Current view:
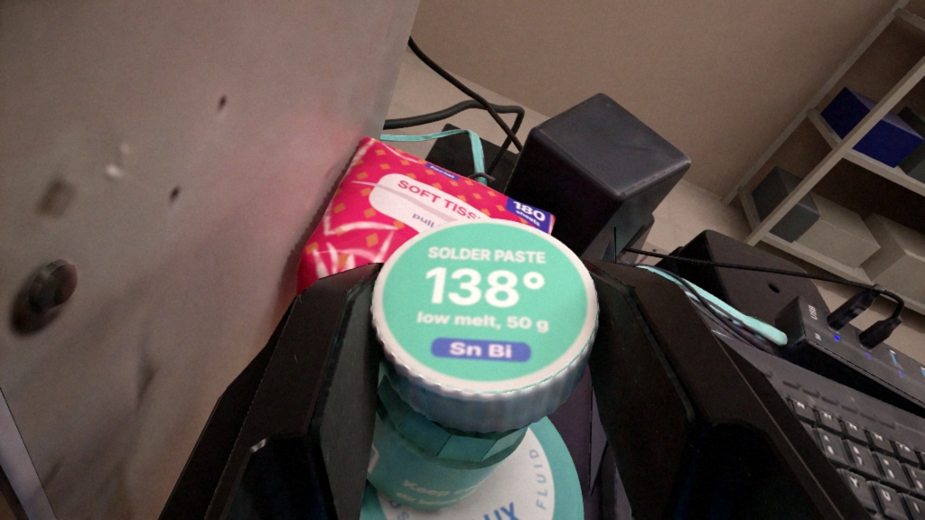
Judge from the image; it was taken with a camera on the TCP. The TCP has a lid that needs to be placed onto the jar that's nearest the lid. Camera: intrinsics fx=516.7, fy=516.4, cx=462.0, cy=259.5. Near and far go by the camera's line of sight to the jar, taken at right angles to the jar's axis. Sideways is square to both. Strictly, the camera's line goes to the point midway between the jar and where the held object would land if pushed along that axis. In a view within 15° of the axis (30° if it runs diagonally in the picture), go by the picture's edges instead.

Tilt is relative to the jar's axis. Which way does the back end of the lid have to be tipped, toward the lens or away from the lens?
Away from the lens
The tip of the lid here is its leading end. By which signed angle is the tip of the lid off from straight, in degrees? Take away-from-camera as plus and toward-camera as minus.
+12.8°
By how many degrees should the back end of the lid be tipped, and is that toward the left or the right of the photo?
16.9°, toward the right.
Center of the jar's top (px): (468, 361)
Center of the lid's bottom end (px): (483, 334)
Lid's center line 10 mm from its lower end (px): (484, 300)
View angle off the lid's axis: 35.3°
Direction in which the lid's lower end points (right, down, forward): [0.01, 0.69, 0.73]
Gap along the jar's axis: 8 mm
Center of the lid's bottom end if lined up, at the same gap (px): (485, 335)
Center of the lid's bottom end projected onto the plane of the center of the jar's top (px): (466, 360)
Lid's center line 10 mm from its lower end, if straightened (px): (504, 299)
